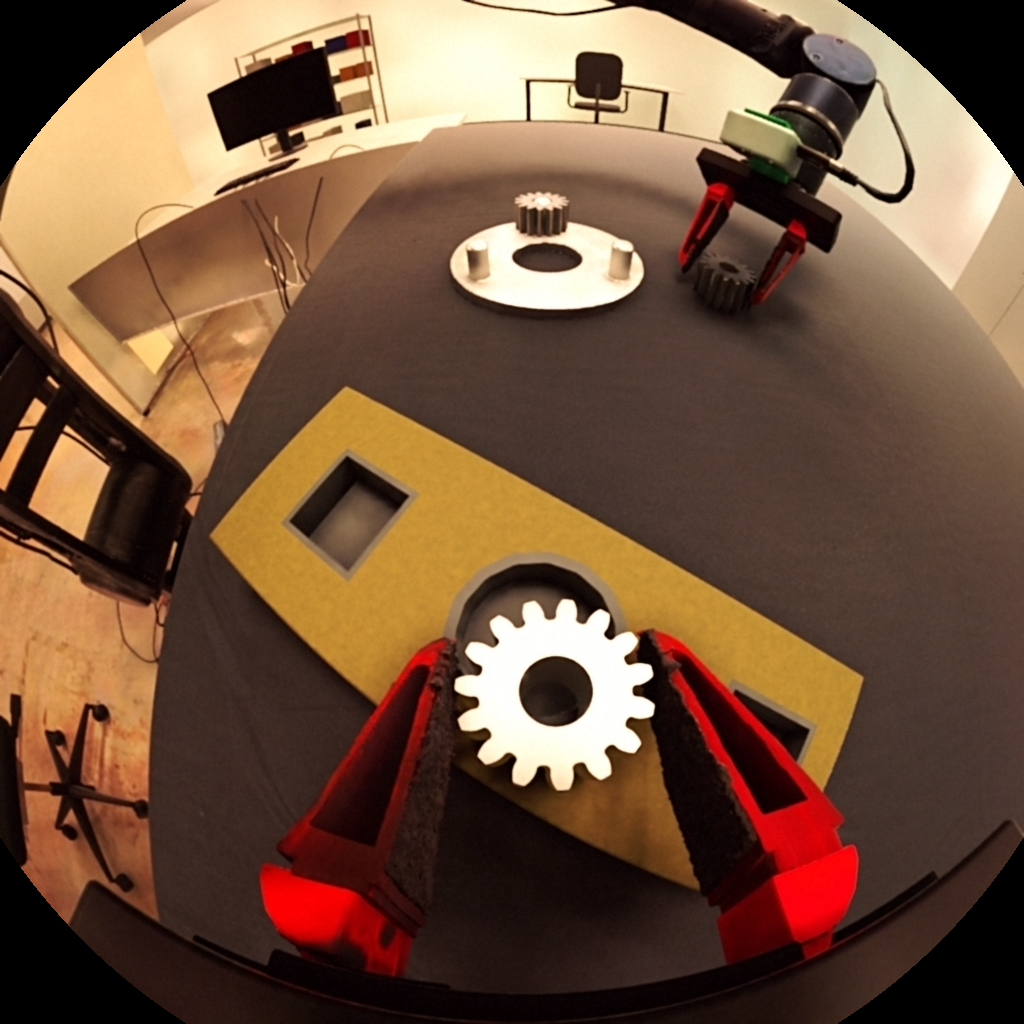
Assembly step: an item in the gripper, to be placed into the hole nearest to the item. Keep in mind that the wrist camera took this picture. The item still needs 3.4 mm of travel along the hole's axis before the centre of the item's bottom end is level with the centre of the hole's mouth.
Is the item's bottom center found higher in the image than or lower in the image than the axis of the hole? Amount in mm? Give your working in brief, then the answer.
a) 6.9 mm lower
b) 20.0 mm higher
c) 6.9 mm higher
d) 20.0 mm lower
Bottom at (549, 709), hole at (536, 638)
Gap along the axis ≈ 3.4 mm
Pushed straight in, it lands at (549, 709)
Its miss has a component of 71.7 px toward the bottom of the picture
Scale that way ≈ 3.58 px/mm
Offset = 71.7 / 3.58 = 20.0 mm
Answer: d

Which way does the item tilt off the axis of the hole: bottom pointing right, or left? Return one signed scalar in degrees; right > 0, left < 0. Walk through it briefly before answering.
Bottom at (549, 709)
20 mm back along its center line: (554, 695)
If it were straight, that would be at (554, 708)
The difference has a component of 0.0 px right
At about 4.66 px/mm, that's 0.0 / 4.66 = 0.0 mm
Its rear end leans asin(0.0 / 20) = 0° that way
Answer: 0

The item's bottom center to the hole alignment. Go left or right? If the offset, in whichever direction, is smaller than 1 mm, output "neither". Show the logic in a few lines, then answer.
Bottom at (549, 709), hole at (536, 638)
Gap along the axis ≈ 3.4 mm
Pushed straight in, it lands at (549, 709)
Its miss has a component of 11.8 px right
Scale that way ≈ 3.68 px/mm
Offset = 11.8 / 3.68 = 3.2 mm
Answer: Left

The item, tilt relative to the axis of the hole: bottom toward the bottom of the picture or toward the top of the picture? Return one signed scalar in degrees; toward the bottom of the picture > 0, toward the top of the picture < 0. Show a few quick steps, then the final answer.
Bottom at (549, 709)
20 mm back along its center line: (554, 695)
If it were straight, that would be at (554, 708)
The difference has a component of 13.5 px toward the top of the picture
At about 4.52 px/mm, that's 13.5 / 4.52 = 3.0 mm
Its rear end leans asin(3.0 / 20) = 9° that way, so its bottom points toward the bottom of the picture
Answer: 9
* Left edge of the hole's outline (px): (455, 637)
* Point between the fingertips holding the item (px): (550, 671)
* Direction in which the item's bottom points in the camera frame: [0.03, 0.59, 0.81]
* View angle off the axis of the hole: 10°
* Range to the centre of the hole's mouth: 11.8 cm
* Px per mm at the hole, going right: 3.6
